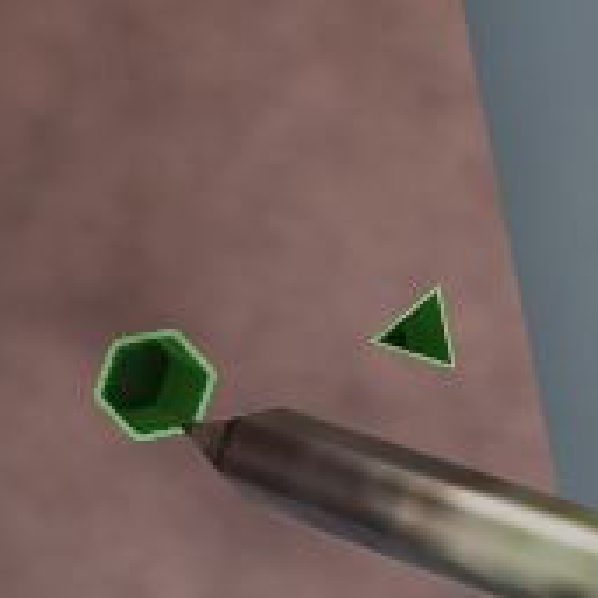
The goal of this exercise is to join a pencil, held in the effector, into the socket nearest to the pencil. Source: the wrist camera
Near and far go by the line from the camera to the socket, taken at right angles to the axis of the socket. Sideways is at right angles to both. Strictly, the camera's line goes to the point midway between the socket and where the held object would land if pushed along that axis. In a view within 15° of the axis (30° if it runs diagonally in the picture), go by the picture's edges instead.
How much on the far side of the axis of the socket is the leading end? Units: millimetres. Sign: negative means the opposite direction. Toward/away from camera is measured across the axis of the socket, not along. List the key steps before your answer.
Leading end at (183, 426), socket at (156, 385)
Gap along the axis ≈ 5.2 mm
Pushed straight in, it lands at (165, 416)
Its miss has a component of 25.0 px away from the camera
Scale that way ≈ 14.09 px/mm
Offset = 25.0 / 14.09 = 1.8 mm
=> 1.8
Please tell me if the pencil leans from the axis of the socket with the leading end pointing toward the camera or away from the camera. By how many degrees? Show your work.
Leading end at (183, 426)
50 mm back along its center line: (499, 538)
If it were straight, that would be at (392, 533)
The difference has a component of 97.6 px away from the camera
At about 15.82 px/mm, that's 97.6 / 15.82 = 6.2 mm
Its rear end leans asin(6.2 / 50) = 7° that way, so its leading end points toward the camera
=> 7° toward
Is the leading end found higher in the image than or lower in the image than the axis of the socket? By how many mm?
1.8 mm lower
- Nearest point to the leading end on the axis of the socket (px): (173, 393)
